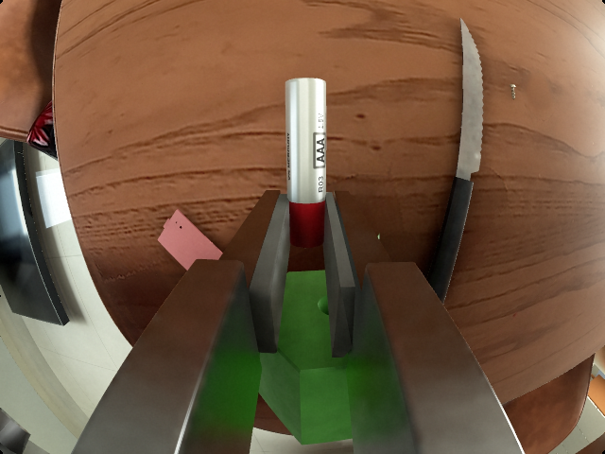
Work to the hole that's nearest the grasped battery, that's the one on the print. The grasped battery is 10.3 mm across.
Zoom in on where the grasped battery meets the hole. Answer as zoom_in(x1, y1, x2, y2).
zoom_in(150, 70, 470, 390)
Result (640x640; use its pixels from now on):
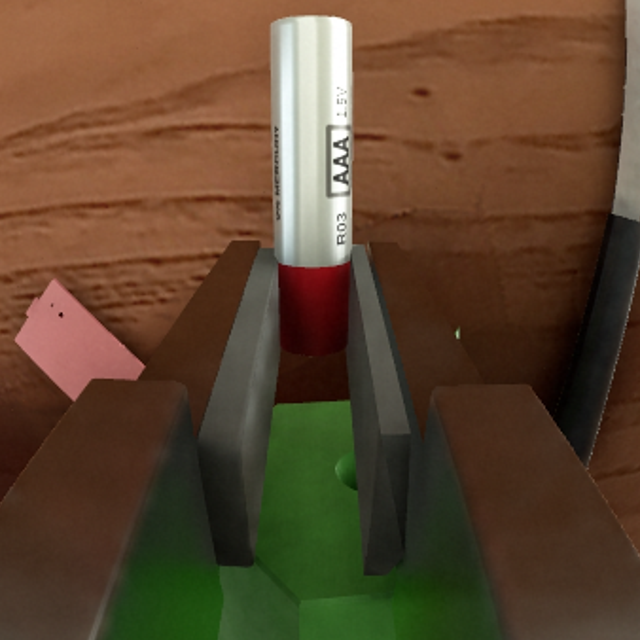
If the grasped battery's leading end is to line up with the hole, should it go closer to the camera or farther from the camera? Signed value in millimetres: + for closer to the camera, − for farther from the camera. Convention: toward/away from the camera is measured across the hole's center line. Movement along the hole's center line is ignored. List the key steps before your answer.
Leading end at (313, 349), hole at (381, 469)
Gap along the axis ≈ 15.9 mm
Pushed straight in, it lands at (313, 446)
Its miss has a component of 21.6 px farther from the camera
Scale that way ≈ 3.49 px/mm
Offset = 21.6 / 3.49 = 6.2 mm
So: 6.2
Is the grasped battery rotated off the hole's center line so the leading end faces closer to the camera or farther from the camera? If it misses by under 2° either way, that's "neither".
farther
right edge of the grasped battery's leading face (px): (349, 350)
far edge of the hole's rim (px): (379, 446)
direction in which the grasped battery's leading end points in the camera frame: [0.01, 0.94, 0.35]
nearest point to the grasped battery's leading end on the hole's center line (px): (387, 366)
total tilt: 5°
